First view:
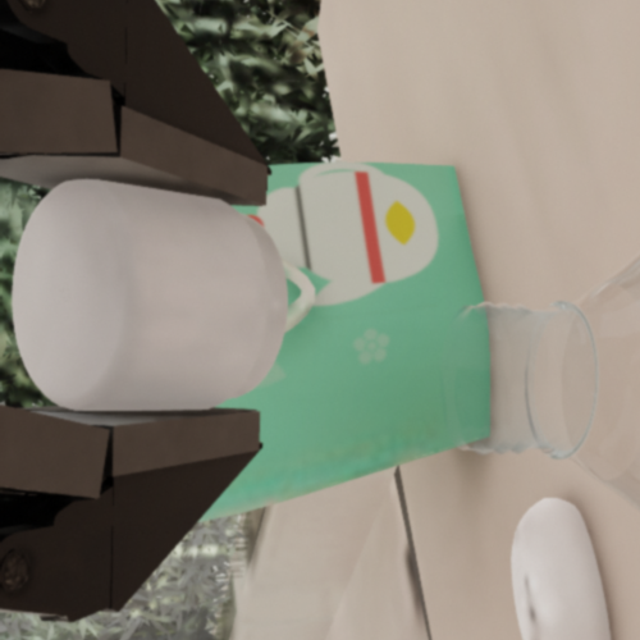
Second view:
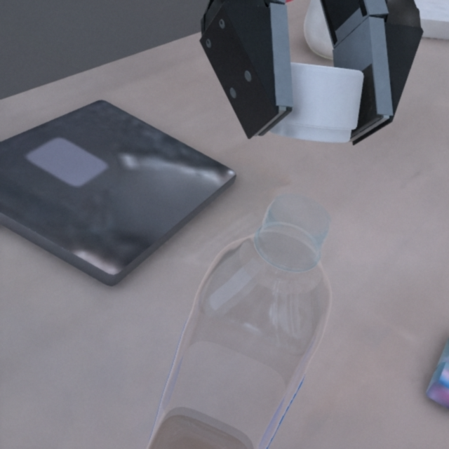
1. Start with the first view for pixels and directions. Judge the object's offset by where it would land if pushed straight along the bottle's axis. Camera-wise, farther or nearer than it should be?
Farther
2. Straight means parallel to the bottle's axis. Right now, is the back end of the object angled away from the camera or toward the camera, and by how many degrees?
Toward the camera, 27 degrees
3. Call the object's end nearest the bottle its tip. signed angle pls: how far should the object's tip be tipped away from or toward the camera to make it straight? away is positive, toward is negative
-27°
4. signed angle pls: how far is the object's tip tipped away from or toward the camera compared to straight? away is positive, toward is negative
+27°
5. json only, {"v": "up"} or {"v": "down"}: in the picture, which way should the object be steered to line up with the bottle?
{"v": "down"}
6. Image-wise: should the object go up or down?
Down
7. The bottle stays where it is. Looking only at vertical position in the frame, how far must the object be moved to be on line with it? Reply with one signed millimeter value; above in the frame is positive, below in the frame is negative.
-10.2 mm
